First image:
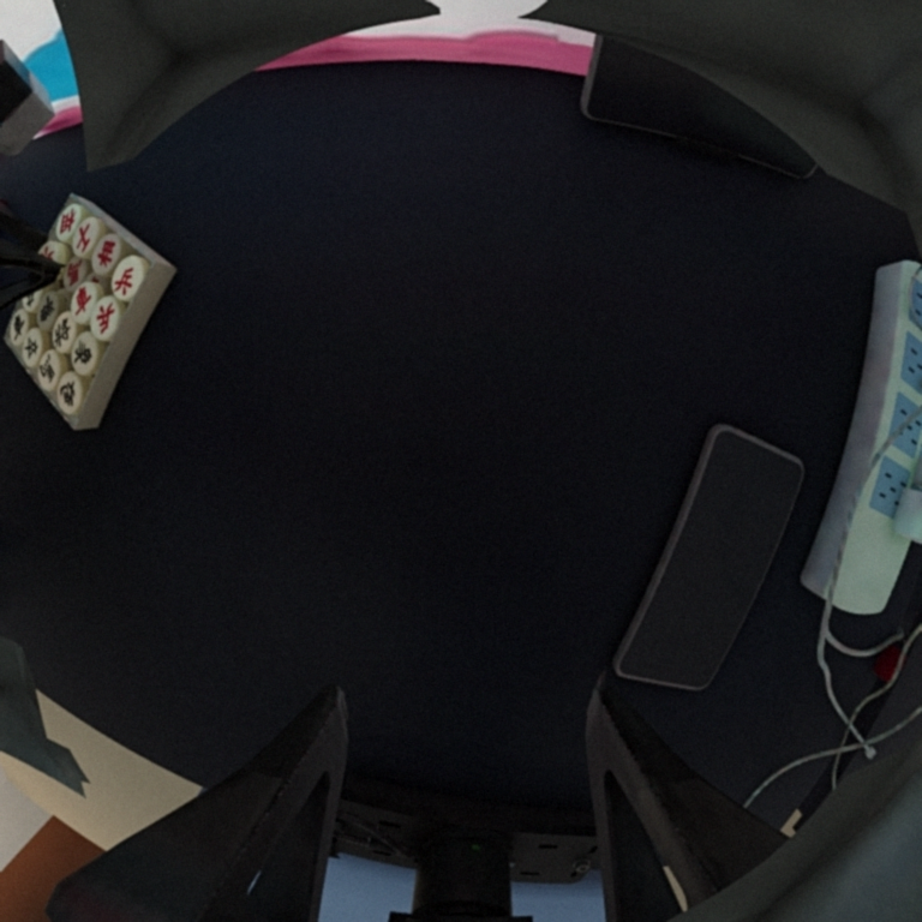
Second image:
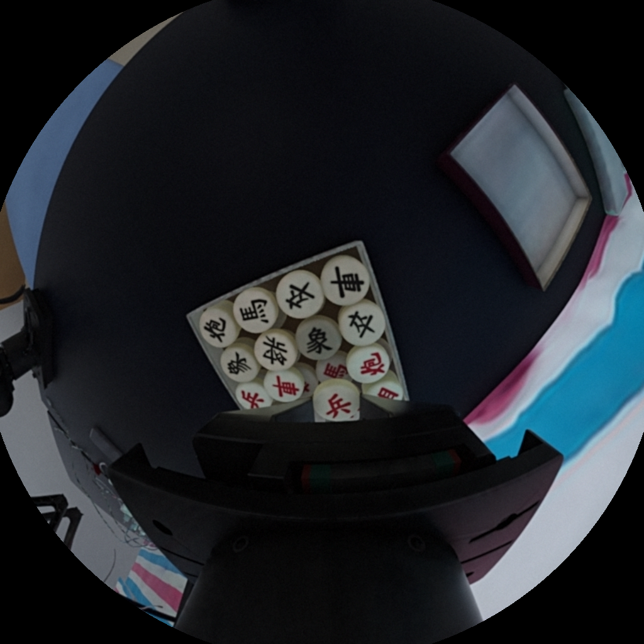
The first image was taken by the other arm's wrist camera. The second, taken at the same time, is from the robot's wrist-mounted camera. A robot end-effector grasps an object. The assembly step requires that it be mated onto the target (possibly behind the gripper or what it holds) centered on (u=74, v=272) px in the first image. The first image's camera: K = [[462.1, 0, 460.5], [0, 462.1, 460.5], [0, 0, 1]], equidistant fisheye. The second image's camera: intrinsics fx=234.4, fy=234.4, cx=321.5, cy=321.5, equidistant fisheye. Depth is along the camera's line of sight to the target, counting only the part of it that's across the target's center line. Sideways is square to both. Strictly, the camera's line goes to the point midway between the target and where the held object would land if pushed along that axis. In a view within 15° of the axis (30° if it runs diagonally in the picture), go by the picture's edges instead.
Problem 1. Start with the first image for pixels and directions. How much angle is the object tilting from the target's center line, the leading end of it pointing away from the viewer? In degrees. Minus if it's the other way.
1

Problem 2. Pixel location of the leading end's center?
[54, 263]

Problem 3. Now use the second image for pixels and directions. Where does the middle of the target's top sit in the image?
[335, 373]

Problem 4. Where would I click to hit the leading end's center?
[336, 395]

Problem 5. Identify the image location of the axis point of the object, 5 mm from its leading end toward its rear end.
[336, 400]

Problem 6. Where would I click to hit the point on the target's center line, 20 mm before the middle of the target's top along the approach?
[336, 391]

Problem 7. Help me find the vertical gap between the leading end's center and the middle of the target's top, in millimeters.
20.8 mm

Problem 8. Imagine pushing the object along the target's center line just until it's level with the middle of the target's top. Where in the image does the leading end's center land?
[336, 376]

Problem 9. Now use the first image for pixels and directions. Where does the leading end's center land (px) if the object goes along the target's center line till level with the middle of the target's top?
[76, 269]
